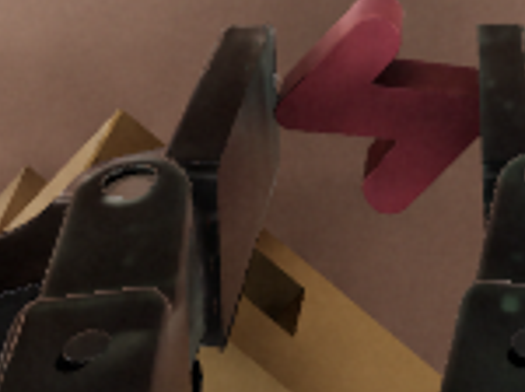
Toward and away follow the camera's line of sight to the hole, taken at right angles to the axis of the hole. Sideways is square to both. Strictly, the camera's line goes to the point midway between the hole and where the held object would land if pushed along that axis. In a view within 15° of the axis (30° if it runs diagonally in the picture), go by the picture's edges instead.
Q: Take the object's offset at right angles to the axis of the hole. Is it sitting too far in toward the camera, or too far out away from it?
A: Too far out away from it

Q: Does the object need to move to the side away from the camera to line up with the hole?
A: No

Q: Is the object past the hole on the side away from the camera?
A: Yes
